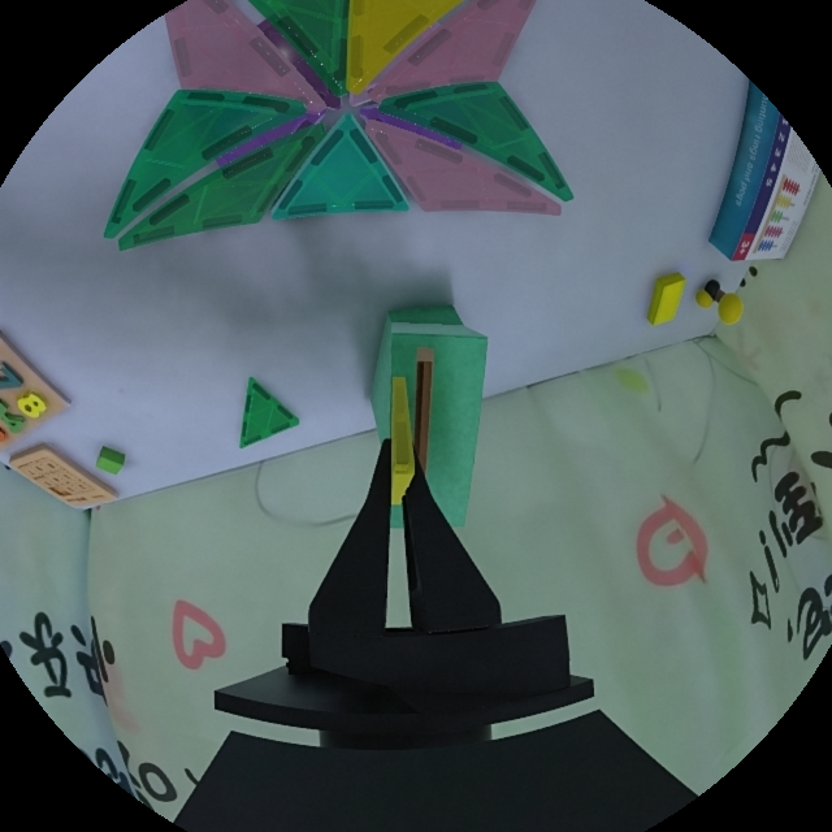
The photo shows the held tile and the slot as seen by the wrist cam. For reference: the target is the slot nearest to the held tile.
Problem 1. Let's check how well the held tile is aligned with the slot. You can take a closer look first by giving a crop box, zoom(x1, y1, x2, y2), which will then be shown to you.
zoom(280, 310, 590, 620)
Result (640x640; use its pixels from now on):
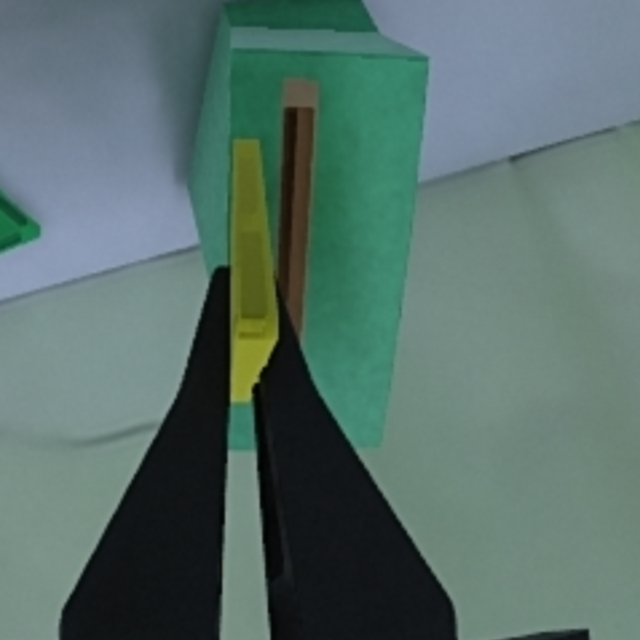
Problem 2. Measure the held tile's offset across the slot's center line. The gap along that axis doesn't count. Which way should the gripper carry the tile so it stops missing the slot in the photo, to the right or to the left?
It should carry it to the right.
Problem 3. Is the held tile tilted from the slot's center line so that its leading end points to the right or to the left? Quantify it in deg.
right, 1 degree
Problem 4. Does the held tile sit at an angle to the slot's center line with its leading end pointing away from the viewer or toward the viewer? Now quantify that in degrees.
toward, 3 degrees
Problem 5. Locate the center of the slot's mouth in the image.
(292, 248)
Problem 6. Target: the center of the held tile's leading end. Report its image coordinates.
(241, 280)
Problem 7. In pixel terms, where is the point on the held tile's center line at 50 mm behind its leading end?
(246, 422)
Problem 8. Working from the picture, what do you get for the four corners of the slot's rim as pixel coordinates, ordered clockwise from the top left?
(284, 106), (314, 107), (298, 368), (273, 368)
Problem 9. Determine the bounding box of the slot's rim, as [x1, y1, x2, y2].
[273, 106, 314, 368]
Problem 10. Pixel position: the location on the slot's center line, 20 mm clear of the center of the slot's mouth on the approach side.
(300, 284)
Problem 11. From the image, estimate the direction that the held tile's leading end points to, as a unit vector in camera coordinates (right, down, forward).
[-0.06, -0.42, 0.90]
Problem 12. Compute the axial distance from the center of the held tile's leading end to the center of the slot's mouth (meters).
0.0123 m
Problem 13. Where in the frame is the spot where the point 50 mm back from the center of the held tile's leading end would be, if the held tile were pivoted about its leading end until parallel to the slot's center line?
(247, 409)
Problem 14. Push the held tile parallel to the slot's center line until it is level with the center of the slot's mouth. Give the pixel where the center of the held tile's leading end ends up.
(241, 258)
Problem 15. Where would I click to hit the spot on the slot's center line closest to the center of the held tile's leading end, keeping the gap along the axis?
(297, 269)
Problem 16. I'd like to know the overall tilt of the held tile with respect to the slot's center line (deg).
4 degrees
